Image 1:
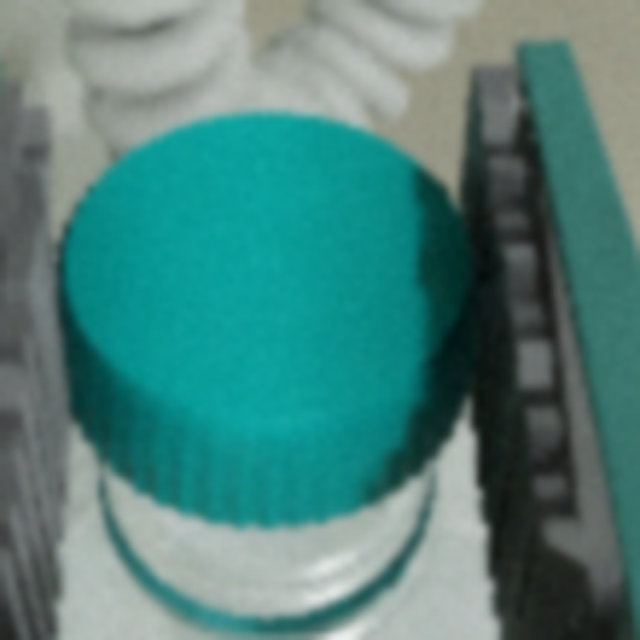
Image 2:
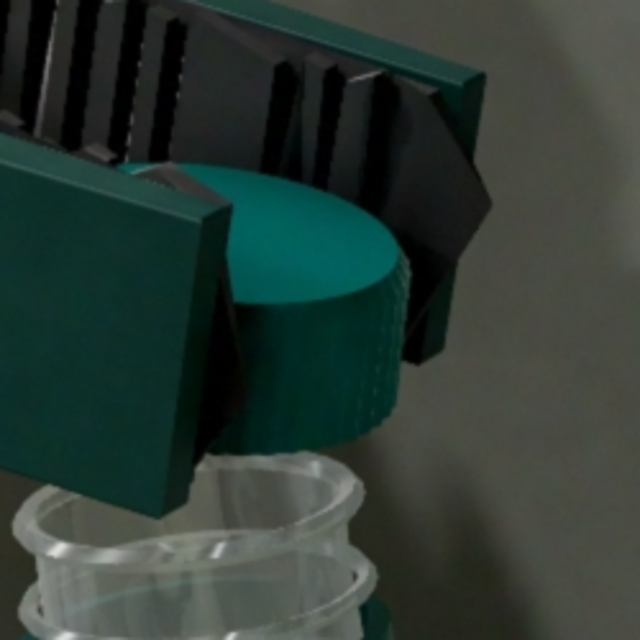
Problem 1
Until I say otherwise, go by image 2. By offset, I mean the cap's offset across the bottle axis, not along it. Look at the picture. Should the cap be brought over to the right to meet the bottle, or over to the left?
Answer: left

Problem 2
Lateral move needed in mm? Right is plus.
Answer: -2 mm

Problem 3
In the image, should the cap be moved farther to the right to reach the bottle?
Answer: No

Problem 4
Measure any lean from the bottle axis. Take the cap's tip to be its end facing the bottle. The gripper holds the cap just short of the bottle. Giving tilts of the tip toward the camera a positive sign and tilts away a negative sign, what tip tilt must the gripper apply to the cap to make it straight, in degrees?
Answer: +7°

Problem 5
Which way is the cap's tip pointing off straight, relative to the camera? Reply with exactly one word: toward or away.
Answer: away

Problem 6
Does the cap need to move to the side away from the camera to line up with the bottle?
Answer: Yes

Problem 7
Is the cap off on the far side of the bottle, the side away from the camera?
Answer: No

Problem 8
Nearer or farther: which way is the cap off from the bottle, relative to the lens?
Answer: Nearer

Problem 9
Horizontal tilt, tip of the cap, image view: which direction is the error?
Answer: Left

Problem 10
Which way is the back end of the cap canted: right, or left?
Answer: It's canted right.
